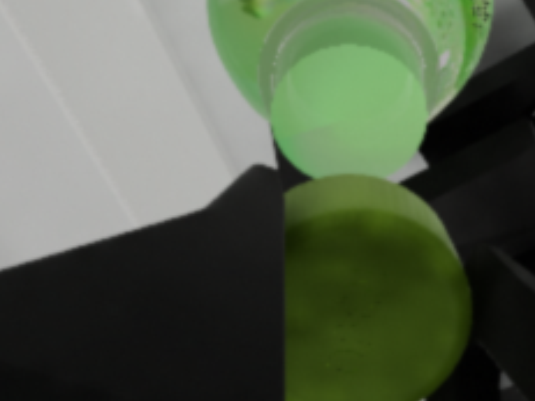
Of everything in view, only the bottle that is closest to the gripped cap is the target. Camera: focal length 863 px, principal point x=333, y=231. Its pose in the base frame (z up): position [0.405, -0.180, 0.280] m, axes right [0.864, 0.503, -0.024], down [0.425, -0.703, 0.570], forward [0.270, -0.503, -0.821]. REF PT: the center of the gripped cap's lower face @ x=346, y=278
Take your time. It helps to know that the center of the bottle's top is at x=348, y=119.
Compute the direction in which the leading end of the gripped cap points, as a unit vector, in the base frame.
[0.03, -0.24, -0.97]
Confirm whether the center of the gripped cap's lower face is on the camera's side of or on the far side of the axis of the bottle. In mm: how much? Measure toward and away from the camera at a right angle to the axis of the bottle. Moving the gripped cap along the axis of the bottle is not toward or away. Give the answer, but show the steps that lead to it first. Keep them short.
Leading end at x=346, y=278, bottle at x=348, y=119
Gap along the axis ≈ 32.9 mm
Pushed straight on, it lands at x=348, y=158
Its miss has a component of 39.8 px away from the camera
Scale that way ≈ 5.32 px/mm
Offset = 39.8 / 5.32 = 7.5 mm
Final answer: 7.5 mm to the far side
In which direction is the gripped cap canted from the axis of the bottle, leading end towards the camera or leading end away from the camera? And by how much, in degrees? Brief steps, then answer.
If it were straight, the gripped cap would be seen about 38° from end-on
It's seen about 26° from end-on
Its back end leans 38 - 26 = 12° towards the camera, so its leading end points away from the camera
Final answer: 12 degrees away
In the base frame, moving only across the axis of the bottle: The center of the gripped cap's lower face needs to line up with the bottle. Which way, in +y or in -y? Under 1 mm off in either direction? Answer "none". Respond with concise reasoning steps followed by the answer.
Move right ≈ -0.1 mm, along [0.87, 0.50, 0.00]
Move away from the camera ≈ -7.5 mm, along [0.50, -0.87, 0.00]
y: -0.1 × 0.5 + -7.5 × -0.87 = 6.5 mm
Final answer: +y
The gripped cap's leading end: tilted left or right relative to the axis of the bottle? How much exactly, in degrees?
5 degrees left
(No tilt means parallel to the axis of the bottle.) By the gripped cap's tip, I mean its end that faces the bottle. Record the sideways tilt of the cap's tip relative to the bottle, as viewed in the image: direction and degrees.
Left, 5°
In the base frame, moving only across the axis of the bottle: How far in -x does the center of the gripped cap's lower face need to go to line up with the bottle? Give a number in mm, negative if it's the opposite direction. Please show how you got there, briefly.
Move right ≈ -0.1 mm, along [0.87, 0.50, 0.00]
Move away from the camera ≈ -7.5 mm, along [0.50, -0.87, 0.00]
x: -0.1 × 0.87 + -7.5 × 0.5 = -3.8 mm
Final answer: 3.8
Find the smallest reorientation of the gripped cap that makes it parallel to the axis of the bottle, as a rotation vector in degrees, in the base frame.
[14, 2, 0]
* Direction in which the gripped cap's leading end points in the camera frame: [-0.07, -0.38, 0.92]
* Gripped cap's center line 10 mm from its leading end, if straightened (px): x=345, y=326
